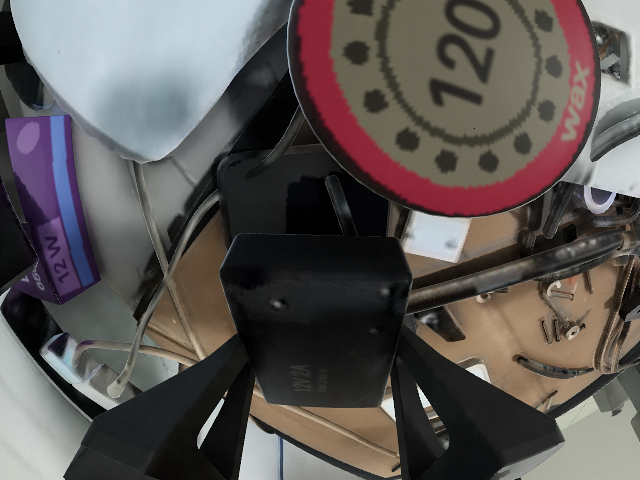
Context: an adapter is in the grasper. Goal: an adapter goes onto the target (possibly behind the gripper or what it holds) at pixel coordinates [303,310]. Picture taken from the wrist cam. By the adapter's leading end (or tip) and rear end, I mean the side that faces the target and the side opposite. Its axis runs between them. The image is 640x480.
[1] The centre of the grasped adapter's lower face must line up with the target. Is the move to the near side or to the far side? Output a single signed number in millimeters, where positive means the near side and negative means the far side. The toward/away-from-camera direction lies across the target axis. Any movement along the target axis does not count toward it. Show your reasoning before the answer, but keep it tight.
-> Leading end at [324, 326], target at [303, 310]
Gap along the axis ≈ 22.6 mm
Pushed straight on, it lands at [330, 295]
Its miss has a component of 20.0 px to the near side
Scale that way ≈ 1.56 px/mm
Offset = 20.0 / 1.56 = 12.8 mm
Answer: -12.8

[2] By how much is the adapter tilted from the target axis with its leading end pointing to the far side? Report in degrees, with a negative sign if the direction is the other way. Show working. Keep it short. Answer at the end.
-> Leading end at [324, 326]
20 mm back along its center line: [324, 367]
If it were straight, that would be at [318, 361]
The difference has a component of 5.1 px to the far side
At about 1.68 px/mm, that's 5.1 / 1.68 = 3.0 mm
Its rear end leans asin(3.0 / 20) = 9° that way, so its leading end points to the near side
Answer: -9

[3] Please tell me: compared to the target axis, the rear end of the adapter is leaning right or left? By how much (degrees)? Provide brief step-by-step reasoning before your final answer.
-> Leading end at [324, 326]
20 mm back along its center line: [324, 367]
If it were straight, that would be at [318, 361]
The difference has a component of 7.4 px right
At about 2.69 px/mm, that's 7.4 / 2.69 = 2.8 mm
Its rear end leans asin(2.8 / 20) = 8° that way, so its leading end points left
Answer: 8° right

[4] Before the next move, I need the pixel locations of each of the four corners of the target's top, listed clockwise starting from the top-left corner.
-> [210, 153], [393, 150], [365, 401], [256, 389]

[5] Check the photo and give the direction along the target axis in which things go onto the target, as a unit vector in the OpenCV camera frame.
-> [0.13, -0.41, 0.90]
